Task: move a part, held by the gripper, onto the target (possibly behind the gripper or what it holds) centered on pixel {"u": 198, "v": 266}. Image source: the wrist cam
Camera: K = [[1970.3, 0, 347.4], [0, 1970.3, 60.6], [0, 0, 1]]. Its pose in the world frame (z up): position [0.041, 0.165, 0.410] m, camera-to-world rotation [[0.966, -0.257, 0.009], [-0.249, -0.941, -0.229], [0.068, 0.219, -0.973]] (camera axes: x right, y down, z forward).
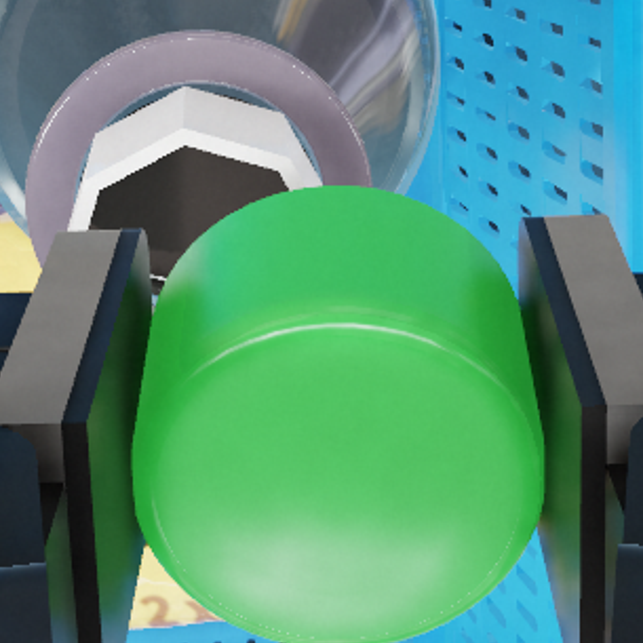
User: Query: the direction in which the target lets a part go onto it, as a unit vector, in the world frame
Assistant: [0.00, 0.00, -1.00]
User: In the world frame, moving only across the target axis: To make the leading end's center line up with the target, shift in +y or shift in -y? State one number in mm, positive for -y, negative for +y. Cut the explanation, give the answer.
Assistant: -5.0
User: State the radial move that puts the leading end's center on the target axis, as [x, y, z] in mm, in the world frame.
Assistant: [-10.4, 5.0, 0.0]
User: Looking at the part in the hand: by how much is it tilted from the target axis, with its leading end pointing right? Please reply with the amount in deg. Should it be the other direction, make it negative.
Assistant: +3.9
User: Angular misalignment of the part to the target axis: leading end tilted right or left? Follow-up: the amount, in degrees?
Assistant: right, 3.9°
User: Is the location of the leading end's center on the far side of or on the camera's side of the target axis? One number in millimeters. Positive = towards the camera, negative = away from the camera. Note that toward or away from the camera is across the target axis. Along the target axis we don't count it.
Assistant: -3.0
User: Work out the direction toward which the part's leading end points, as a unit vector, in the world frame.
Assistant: [0.10, 0.17, -0.98]
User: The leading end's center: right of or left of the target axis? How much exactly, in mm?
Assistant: right, 11.1 mm
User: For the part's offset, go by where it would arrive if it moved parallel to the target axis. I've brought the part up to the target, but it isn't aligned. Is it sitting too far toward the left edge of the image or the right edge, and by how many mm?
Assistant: The right edge, 11.1 mm
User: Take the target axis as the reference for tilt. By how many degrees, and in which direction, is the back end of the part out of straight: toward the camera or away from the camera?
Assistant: 10.8°, away from the camera
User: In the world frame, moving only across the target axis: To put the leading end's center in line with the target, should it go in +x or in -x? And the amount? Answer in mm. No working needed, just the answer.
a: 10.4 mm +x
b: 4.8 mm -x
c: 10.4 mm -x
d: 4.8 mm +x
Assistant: c
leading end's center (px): (337, 352)
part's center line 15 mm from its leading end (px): (338, 460)
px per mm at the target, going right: 11.3
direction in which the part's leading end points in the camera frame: [-0.01, -0.40, 0.92]
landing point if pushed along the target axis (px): (326, 287)
